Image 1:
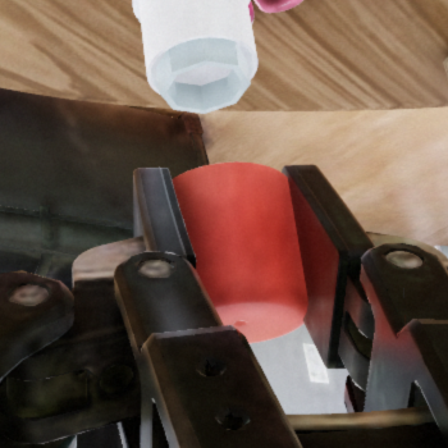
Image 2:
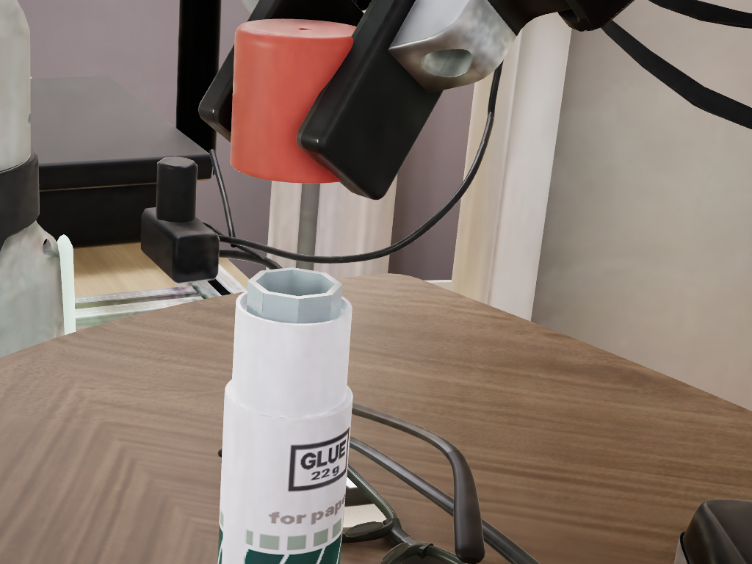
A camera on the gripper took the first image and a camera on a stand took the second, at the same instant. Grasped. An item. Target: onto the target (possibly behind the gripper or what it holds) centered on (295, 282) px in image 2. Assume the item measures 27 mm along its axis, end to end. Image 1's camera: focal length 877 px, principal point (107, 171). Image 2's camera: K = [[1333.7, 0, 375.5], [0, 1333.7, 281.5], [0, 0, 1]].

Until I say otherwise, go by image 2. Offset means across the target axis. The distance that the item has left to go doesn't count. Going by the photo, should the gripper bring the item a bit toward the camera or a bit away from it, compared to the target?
A bit away from the camera, 2 mm.
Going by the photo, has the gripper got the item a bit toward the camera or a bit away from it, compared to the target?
A bit toward the camera, 2 mm.
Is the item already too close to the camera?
Yes
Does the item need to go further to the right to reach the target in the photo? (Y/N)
Y
